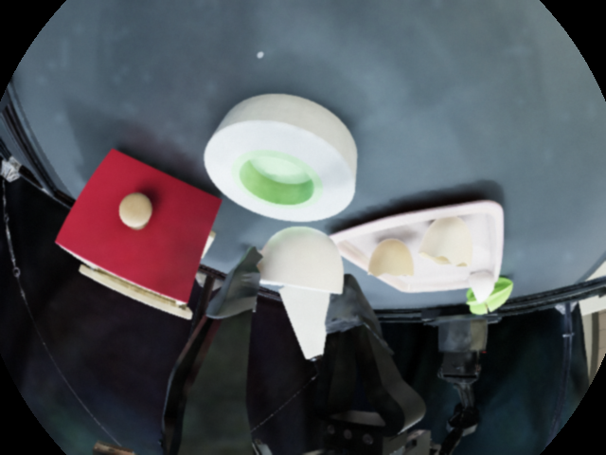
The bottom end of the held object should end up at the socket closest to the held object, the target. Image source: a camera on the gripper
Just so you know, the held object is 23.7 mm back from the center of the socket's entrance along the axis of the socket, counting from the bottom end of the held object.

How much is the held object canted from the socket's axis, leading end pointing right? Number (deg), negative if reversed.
-3
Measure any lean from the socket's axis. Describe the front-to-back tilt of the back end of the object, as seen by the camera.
Leaning away from the camera
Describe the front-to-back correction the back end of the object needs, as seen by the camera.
Leaning toward the camera
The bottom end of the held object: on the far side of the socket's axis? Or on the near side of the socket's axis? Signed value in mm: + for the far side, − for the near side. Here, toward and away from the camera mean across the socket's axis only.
-5.2
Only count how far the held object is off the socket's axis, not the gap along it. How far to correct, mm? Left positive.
20.4 mm
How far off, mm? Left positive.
-20.4 mm
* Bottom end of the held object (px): x=307, y=229
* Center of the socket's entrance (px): x=275, y=183
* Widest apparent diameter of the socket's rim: 77 px
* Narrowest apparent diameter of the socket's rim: 44 px
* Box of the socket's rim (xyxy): [239, 156, 314, 205]
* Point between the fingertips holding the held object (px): x=302, y=262
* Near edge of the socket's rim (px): x=279, y=158
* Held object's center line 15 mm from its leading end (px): x=301, y=261
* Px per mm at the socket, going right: 1.9
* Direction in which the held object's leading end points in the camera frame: [0.17, -0.95, 0.27]
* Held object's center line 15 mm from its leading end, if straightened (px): x=300, y=260
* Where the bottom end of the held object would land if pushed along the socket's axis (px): x=315, y=188
